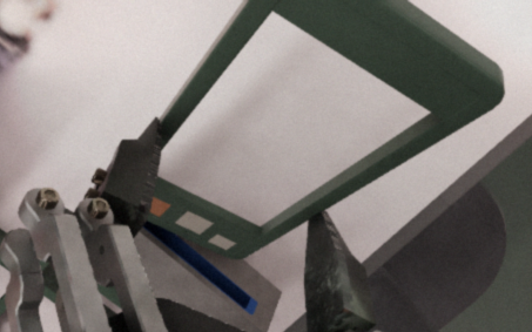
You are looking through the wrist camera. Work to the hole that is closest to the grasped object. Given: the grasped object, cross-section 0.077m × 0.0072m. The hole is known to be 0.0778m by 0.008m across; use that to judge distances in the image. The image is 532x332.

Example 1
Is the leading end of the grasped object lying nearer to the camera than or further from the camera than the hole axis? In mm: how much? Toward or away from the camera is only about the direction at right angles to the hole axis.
Nearer, 5 mm
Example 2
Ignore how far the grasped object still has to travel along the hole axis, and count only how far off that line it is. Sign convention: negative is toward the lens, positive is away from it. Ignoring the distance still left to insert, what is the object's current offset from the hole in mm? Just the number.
-5
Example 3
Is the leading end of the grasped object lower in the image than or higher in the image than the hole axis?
Higher
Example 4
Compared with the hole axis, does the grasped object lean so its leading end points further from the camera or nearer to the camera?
Further
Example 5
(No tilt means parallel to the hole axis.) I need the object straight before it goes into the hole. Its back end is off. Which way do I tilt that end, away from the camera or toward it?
Away from the camera.
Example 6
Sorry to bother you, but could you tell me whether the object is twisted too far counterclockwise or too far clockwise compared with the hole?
Counterclockwise
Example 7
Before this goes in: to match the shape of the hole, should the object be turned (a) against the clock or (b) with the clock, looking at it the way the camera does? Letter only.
b
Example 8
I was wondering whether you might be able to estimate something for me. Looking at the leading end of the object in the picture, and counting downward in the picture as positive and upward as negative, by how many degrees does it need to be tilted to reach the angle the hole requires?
-5°
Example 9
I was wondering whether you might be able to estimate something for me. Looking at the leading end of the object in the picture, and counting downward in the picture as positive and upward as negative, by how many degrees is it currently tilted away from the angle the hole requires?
+5°
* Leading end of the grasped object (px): (175, 228)
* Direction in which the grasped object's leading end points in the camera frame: [-0.47, 0.40, 0.79]
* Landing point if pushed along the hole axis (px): (170, 231)
